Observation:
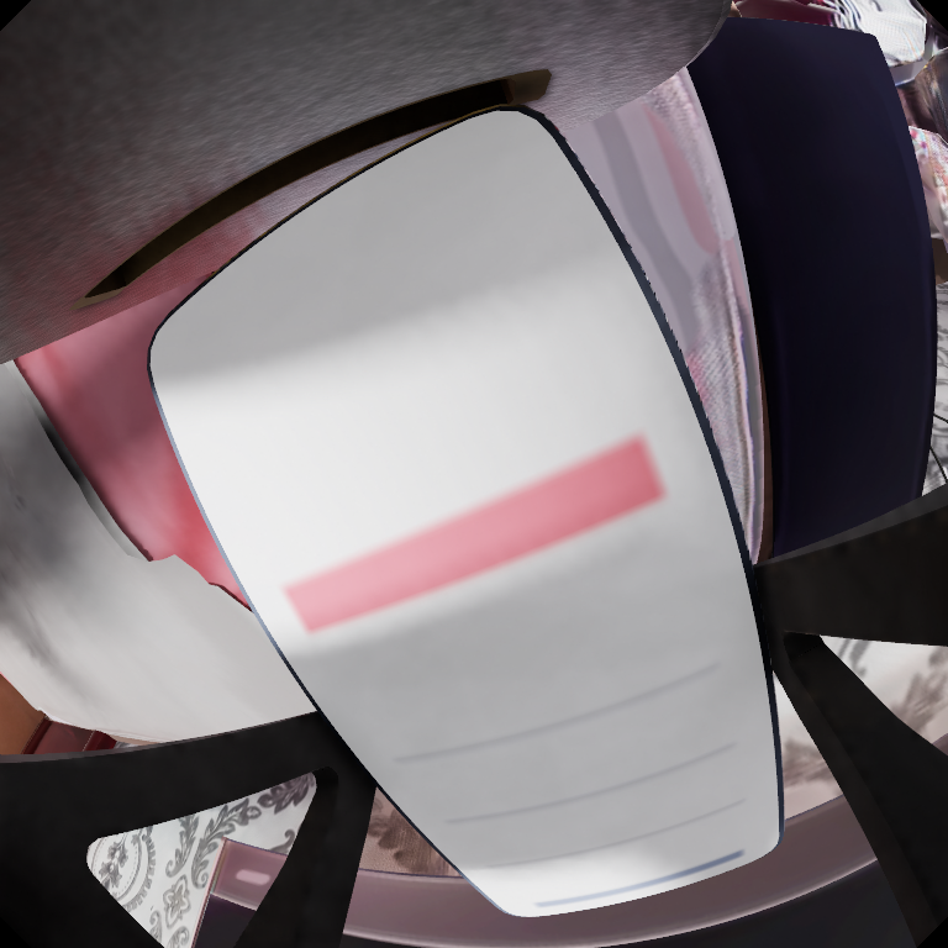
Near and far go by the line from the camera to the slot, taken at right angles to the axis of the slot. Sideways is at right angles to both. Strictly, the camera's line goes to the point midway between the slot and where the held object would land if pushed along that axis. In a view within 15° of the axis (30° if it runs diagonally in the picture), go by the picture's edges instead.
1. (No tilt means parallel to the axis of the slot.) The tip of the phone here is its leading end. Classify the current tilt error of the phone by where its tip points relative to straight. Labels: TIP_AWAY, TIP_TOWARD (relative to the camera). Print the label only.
TIP_AWAY
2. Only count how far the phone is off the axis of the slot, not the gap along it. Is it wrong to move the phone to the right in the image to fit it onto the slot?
Yes
